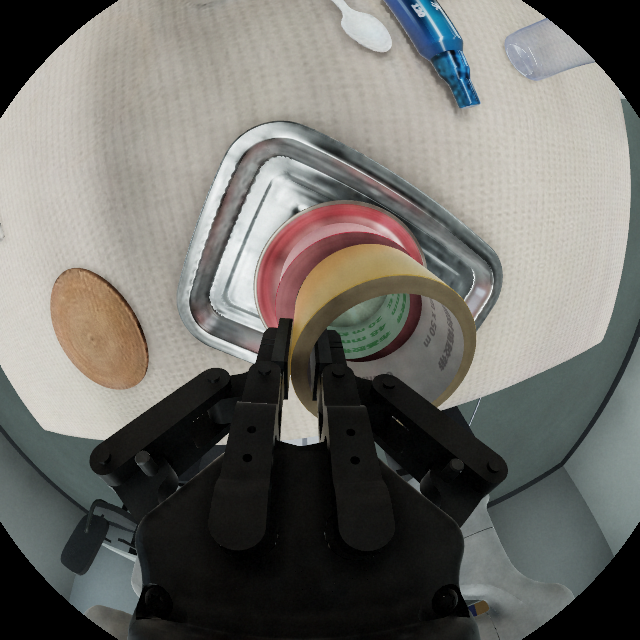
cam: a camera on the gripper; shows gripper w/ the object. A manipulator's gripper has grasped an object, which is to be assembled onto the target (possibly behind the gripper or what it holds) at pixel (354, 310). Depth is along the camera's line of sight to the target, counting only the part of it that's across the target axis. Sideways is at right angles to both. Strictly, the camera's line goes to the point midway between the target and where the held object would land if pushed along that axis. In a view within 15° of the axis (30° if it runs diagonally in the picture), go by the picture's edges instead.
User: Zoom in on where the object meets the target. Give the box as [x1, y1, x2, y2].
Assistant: [240, 190, 510, 460]
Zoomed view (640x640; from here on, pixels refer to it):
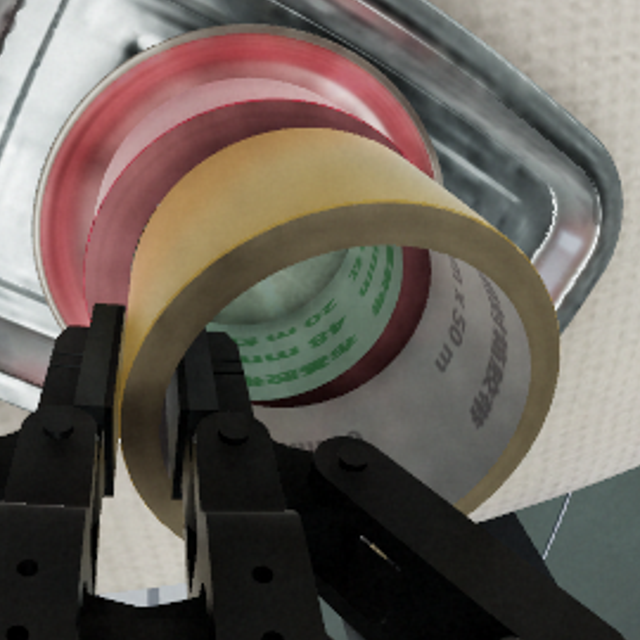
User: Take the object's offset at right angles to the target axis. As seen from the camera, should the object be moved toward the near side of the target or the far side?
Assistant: near
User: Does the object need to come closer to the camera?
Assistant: Yes.
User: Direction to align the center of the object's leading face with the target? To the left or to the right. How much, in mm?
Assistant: left, 6 mm
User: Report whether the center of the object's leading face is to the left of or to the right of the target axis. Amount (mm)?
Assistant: right, 6 mm
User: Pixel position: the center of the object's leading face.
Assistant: (300, 295)
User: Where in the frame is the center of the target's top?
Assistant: (271, 286)
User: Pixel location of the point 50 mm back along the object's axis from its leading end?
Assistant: (348, 408)
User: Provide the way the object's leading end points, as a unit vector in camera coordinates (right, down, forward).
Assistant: [-0.04, -0.47, 0.88]
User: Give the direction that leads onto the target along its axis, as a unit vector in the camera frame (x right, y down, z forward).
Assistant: [-0.06, -0.46, 0.89]
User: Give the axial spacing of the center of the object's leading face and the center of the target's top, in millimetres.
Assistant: 3 mm
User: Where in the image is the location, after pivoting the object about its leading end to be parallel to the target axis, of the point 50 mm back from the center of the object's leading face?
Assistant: (354, 404)
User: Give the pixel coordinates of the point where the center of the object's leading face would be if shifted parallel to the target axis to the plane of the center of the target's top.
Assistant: (297, 289)
